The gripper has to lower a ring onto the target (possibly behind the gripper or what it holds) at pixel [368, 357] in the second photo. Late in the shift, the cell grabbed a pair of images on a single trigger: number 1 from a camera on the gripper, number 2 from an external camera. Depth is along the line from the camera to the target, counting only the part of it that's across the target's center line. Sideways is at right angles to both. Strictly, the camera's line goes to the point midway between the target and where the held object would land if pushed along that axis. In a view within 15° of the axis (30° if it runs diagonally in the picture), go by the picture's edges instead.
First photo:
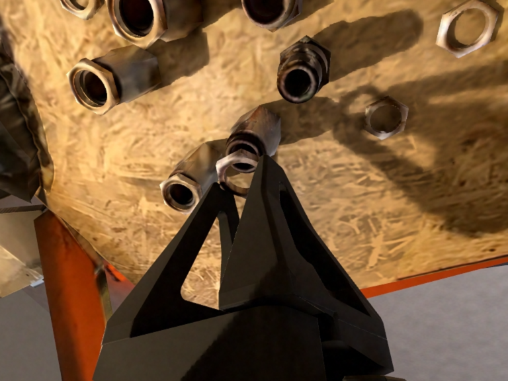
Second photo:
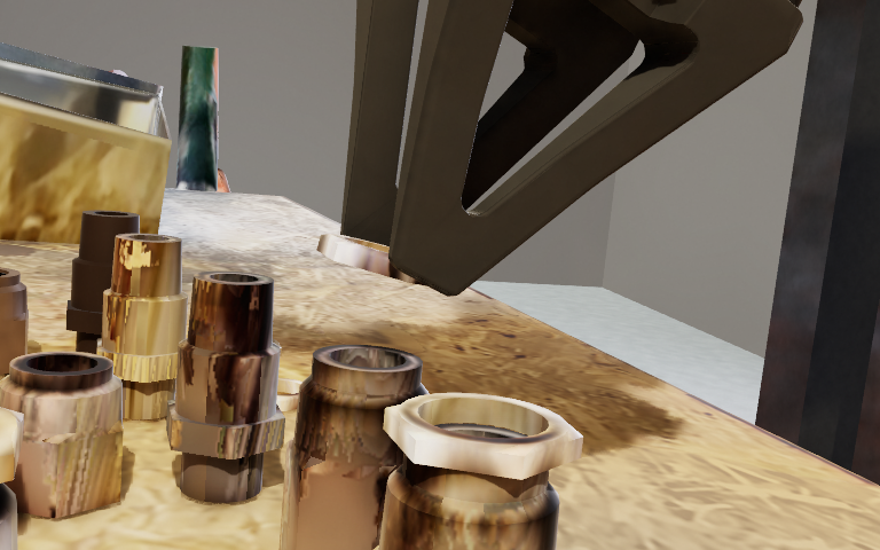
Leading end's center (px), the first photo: [244, 173]
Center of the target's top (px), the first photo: [244, 156]
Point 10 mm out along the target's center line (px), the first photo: [239, 164]
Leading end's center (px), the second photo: [386, 270]
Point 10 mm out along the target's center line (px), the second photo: [372, 306]
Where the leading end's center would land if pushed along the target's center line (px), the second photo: [379, 353]
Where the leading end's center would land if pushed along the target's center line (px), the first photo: [252, 158]
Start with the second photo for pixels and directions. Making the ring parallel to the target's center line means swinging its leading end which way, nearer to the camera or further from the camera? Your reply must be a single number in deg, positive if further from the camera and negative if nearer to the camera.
4
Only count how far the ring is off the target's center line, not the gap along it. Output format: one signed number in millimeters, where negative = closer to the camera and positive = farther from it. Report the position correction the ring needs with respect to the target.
-4.3
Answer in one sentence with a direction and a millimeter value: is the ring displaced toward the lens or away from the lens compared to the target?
It is displaced 4.3 mm away from the lens.
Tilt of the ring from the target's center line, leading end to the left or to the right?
Left
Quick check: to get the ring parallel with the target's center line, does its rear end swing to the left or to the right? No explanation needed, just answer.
Left
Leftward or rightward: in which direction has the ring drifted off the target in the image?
Rightward
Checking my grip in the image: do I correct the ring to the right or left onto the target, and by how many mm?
Left, 2.1 mm
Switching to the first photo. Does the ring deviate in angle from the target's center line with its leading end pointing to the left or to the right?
Left
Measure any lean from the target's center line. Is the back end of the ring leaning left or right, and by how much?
Right, 10°
